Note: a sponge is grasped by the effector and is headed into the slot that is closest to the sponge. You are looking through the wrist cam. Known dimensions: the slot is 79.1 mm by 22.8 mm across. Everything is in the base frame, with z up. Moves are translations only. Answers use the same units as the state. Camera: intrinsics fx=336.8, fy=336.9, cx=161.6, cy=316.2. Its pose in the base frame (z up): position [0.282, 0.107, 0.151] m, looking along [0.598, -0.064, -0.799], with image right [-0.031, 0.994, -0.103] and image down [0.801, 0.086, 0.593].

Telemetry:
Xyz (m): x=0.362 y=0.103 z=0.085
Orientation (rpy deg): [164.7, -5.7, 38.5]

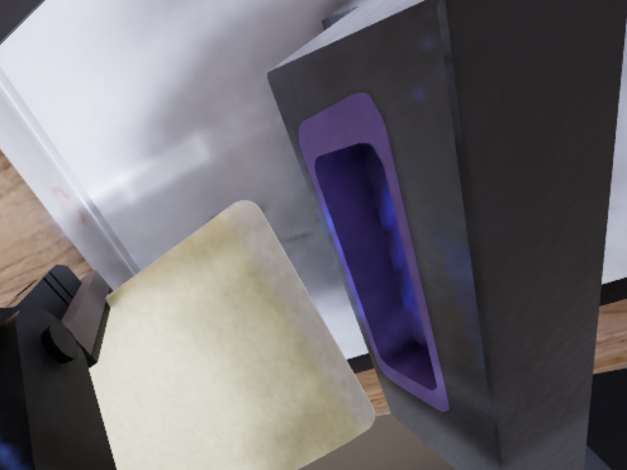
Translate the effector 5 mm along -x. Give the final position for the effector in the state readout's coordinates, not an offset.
x=0.357 y=0.103 z=0.085
